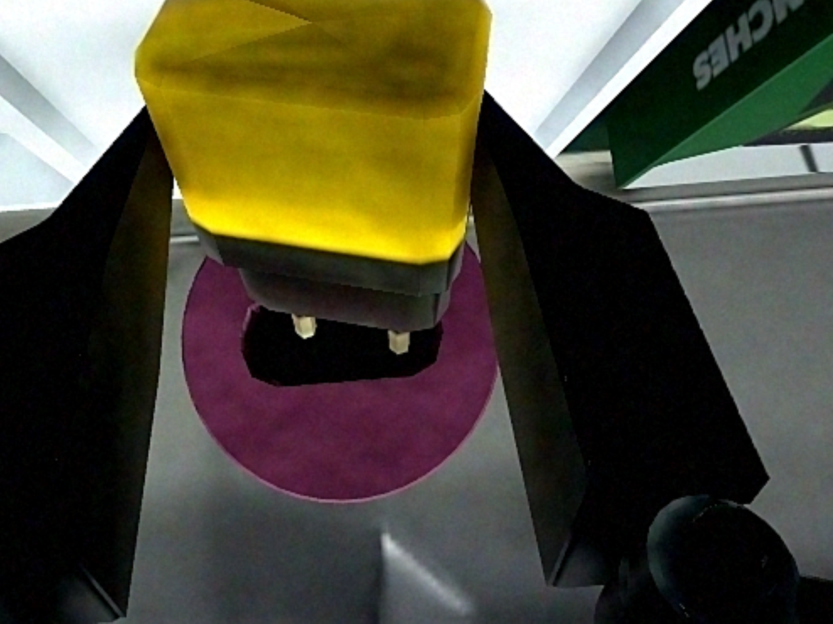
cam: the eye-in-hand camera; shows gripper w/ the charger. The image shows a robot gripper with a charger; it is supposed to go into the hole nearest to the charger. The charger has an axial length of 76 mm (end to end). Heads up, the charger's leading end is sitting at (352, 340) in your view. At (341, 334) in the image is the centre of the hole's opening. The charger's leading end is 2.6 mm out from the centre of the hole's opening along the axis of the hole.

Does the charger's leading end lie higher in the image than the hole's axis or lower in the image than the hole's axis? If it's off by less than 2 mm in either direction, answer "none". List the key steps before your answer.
Leading end at (352, 340), hole at (341, 334)
Gap along the axis ≈ 2.6 mm
Pushed straight in, it lands at (352, 341)
Its miss has a component of 6.7 px toward the bottom of the picture
Scale that way ≈ 5.22 px/mm
Offset = 6.7 / 5.22 = 1.3 mm
Final answer: none
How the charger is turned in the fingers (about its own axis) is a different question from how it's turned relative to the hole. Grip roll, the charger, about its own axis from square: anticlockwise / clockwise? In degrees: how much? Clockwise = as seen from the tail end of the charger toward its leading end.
clockwise, 16°
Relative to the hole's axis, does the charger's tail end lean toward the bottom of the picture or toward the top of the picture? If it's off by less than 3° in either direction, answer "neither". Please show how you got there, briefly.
Leading end at (352, 340)
50 mm back along its center line: (331, 172)
If it were straight, that would be at (354, 322)
The difference has a component of 155.8 px toward the top of the picture
At about 7.54 px/mm, that's 155.8 / 7.54 = 20.7 mm
Its tail end leans asin(20.7 / 50) = 24° that way, so its leading end points toward the bottom of the picture
Final answer: up
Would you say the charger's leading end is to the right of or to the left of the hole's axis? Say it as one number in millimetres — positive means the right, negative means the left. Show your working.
Leading end at (352, 340), hole at (341, 334)
Gap along the axis ≈ 2.6 mm
Pushed straight in, it lands at (352, 341)
Its miss has a component of 11.2 px to the right
Scale that way ≈ 5.16 px/mm
Offset = 11.2 / 5.16 = 2.2 mm
Final answer: 2.2
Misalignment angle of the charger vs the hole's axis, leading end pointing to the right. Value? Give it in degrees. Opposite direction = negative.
4
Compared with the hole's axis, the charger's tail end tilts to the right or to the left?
left
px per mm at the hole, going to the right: 5.2
